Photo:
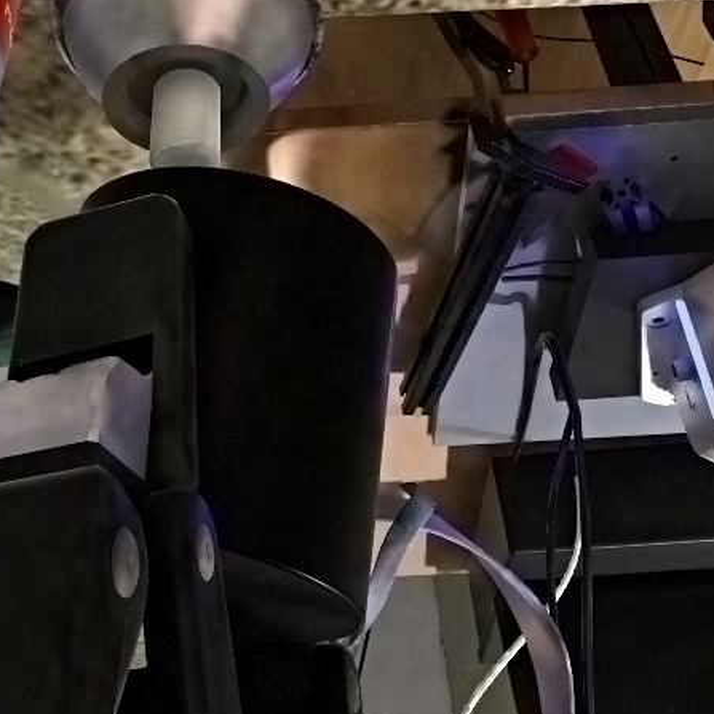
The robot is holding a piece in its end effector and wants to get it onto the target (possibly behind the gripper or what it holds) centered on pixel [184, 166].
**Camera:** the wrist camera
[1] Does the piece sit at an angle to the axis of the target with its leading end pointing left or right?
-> Right

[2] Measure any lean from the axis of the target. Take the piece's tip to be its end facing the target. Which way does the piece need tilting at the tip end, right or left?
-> Left

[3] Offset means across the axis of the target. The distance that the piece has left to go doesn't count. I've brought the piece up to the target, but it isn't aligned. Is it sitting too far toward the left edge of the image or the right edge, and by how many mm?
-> The right edge, 8 mm

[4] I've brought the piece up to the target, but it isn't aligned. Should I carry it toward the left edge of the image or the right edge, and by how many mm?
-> The left edge, 8 mm

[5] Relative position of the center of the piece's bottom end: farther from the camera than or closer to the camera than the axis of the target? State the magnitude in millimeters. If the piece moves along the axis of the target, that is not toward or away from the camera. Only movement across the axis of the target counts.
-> 2 mm farther

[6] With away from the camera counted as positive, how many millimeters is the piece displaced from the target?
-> 2 mm

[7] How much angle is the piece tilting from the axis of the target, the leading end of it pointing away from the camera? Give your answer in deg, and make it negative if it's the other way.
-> -3

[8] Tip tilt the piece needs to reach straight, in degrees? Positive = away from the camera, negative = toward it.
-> +3°
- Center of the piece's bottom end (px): (235, 262)
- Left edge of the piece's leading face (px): (77, 233)
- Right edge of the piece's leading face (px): (397, 292)
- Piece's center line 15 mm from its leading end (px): (215, 351)
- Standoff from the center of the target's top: 17 mm
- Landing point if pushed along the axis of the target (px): (234, 174)
